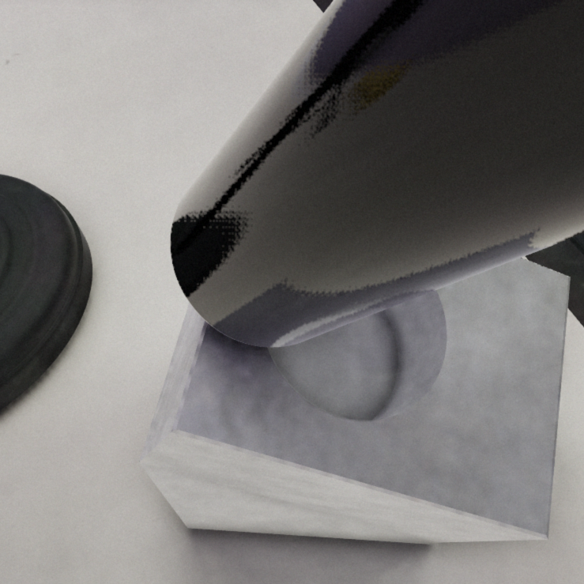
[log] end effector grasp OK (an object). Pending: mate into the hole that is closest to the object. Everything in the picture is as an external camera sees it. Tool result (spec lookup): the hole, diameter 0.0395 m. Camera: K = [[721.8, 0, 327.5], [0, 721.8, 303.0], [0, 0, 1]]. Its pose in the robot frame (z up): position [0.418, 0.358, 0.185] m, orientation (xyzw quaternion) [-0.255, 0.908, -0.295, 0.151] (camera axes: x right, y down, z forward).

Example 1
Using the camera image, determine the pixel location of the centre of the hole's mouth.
(358, 320)
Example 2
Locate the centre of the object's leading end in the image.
(263, 253)
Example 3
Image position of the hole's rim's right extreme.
(446, 330)
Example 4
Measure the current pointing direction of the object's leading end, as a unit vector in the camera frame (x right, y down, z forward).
[-0.43, 0.20, 0.88]
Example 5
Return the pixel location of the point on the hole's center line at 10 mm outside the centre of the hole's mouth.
(379, 304)
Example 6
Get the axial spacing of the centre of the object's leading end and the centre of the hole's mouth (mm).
4.6
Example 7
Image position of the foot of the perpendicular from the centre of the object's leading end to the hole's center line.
(367, 313)
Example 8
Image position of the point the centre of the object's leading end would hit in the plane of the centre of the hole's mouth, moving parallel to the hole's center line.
(256, 262)
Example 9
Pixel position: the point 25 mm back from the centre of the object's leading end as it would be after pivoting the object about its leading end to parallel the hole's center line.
(306, 194)
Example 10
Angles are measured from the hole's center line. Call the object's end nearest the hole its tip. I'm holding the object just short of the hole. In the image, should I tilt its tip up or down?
Down
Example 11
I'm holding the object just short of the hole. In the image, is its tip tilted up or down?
Up
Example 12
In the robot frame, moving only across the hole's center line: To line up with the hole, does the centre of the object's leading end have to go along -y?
yes
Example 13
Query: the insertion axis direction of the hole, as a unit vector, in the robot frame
[0.55, 0.00, -0.83]
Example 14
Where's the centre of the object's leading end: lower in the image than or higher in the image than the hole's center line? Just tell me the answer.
higher
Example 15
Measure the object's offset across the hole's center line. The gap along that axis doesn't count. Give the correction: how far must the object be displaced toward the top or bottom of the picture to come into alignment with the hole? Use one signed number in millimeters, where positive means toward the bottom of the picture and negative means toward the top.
+9.2 mm
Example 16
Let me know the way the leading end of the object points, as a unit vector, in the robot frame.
[0.65, -0.03, -0.76]
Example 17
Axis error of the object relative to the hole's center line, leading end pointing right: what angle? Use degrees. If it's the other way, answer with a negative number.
-5
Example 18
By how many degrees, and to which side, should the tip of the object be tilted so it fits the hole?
5° to the right
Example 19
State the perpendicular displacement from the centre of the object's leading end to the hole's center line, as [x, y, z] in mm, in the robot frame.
[-18.6, -4.9, -12.3]
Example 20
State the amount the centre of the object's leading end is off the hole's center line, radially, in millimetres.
22.9
